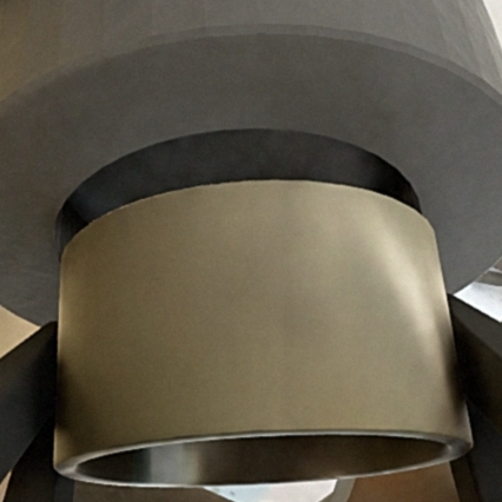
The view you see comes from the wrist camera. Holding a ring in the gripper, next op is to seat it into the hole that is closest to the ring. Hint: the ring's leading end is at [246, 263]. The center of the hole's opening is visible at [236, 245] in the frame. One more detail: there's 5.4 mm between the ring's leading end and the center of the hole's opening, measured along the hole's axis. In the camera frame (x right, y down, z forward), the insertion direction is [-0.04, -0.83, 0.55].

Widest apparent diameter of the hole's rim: 368 px
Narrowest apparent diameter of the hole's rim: 194 px
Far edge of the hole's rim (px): [243, 323]
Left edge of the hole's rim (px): [58, 259]
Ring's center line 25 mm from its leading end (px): [258, 431]
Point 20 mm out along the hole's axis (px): [245, 362]
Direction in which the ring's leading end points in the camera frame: [-0.04, -0.91, 0.42]
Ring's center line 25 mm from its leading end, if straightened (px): [259, 424]
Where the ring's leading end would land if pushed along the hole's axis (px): [243, 232]

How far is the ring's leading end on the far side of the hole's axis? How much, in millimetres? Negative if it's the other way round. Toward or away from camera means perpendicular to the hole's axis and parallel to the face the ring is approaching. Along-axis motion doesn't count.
-3.6

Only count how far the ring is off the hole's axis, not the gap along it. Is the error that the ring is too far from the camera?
No

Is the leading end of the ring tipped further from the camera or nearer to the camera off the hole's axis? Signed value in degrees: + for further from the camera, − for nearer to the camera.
-8.7

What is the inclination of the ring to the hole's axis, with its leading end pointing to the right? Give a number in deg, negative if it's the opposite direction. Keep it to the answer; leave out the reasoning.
0.6
